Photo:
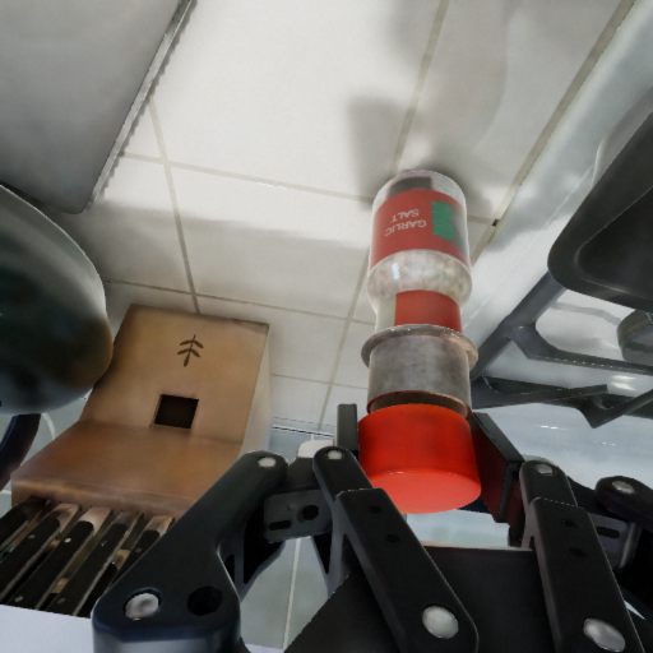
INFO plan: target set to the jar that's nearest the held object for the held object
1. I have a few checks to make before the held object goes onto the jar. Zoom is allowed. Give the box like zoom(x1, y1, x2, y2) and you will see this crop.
zoom(330, 360, 520, 550)
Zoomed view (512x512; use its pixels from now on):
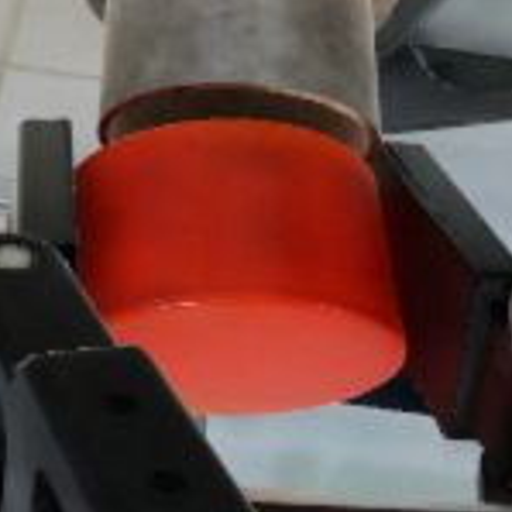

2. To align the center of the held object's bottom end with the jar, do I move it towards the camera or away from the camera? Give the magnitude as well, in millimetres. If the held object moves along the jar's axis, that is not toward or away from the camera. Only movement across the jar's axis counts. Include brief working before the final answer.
Leading end at [216, 194], jar at [235, 142]
Gap along the axis ≈ 4.7 mm
Pushed straight on, it lands at [217, 162]
Its miss has a component of 21.1 px away from the camera
Scale that way ≈ 2.74 px/mm
Offset = 21.1 / 2.74 = 7.7 mm
Final answer: 7.7 mm towards

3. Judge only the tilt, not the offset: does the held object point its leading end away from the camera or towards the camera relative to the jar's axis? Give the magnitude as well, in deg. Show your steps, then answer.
If it were straight, the held object would be seen about 70° from end-on
It's seen about 64° from end-on
Its back end leans 70 - 64 = 6° towards the camera, so its leading end points away from the camera
Final answer: 6° away

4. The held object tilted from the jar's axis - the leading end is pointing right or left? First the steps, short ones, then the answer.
Leading end at [216, 194]
20 mm back along its center line: [229, 338]
If it were straight, that would be at [215, 343]
The difference has a component of 14.7 px right
At about 7.91 px/mm, that's 14.7 / 7.91 = 1.9 mm
Its back end leans asin(1.9 / 20) = 5° that way, so its leading end points left
Final answer: left

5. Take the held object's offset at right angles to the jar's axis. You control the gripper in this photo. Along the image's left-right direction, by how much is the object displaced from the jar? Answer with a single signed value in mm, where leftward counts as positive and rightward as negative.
+2.5 mm

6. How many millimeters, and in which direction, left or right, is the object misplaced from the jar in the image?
2.5 mm, left
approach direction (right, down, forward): [0.11, -0.83, 0.54]
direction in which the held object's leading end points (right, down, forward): [0.04, -0.77, 0.64]
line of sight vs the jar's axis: 68°
